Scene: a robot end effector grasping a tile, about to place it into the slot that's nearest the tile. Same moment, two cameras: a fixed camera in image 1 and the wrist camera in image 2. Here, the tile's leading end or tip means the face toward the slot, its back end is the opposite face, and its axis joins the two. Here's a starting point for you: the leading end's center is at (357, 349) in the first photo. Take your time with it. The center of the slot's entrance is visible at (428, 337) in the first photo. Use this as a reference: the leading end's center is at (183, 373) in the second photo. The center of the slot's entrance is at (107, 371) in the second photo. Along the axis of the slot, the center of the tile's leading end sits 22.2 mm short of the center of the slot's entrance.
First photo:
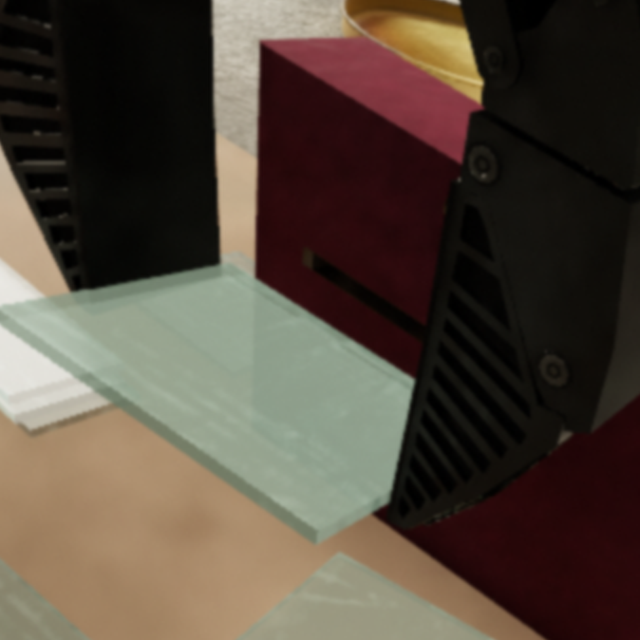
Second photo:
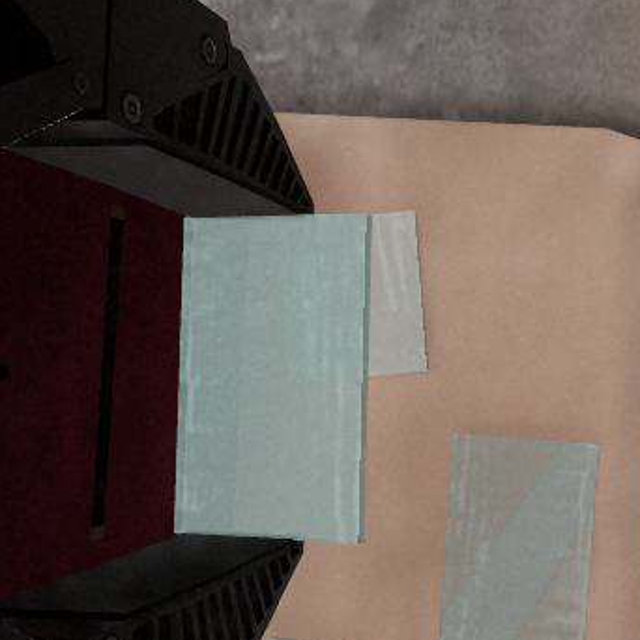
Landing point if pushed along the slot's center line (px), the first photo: (432, 318)
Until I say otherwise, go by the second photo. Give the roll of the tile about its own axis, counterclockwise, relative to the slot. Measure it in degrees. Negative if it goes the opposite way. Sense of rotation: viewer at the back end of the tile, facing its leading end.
1
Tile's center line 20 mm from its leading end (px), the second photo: (263, 375)
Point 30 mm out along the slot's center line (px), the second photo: (228, 376)
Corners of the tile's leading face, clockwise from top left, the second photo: (184, 217), (192, 219), (182, 530), (174, 533)
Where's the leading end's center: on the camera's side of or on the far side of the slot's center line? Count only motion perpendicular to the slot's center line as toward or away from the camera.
Camera's side
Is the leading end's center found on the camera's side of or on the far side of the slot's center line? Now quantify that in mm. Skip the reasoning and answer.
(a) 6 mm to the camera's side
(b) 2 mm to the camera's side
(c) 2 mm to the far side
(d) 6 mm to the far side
a
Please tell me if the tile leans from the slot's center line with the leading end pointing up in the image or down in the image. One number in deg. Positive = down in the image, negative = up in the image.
1
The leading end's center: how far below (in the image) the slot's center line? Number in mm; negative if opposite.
0
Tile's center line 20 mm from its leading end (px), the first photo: (276, 377)
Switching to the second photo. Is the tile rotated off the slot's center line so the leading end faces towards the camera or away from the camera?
Away
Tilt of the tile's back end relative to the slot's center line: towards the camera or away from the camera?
Towards
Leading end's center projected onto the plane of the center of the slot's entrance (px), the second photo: (92, 370)
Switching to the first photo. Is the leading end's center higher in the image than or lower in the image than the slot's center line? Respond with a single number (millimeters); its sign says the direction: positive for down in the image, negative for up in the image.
-4
